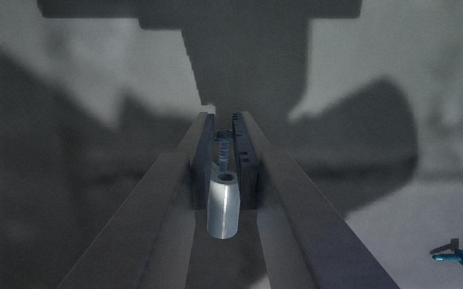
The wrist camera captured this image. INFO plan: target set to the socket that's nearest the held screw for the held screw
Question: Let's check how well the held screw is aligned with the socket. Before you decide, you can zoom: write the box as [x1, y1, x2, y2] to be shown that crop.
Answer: [190, 100, 290, 200]
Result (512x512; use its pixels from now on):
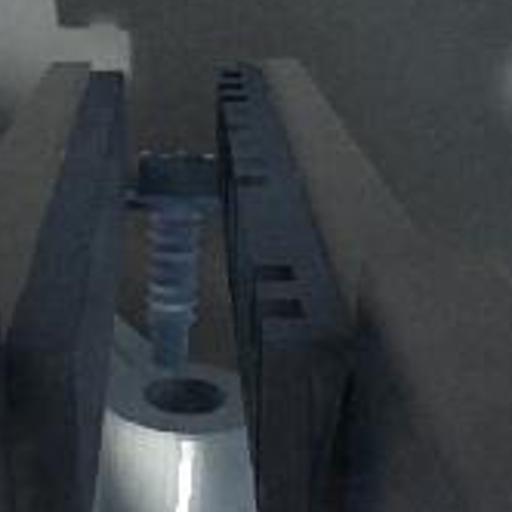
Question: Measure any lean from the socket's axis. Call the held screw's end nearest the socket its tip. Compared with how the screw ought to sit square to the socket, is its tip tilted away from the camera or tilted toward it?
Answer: Toward it
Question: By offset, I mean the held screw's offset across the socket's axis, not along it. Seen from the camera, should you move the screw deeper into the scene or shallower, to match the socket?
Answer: Shallower
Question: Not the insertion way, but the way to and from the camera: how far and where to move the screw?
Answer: 3.8 mm closer to the camera
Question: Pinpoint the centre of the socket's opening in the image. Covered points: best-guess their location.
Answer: [184, 395]
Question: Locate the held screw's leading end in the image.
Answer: [167, 376]
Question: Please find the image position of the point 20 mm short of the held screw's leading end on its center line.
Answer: [178, 163]
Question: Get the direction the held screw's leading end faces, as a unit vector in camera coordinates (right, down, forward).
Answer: [-0.06, 0.99, 0.13]
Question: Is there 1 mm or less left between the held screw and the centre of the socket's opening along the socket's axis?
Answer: Yes
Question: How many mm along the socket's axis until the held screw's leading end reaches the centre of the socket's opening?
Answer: 0.0 mm
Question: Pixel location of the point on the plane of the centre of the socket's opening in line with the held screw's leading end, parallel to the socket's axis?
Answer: [167, 376]
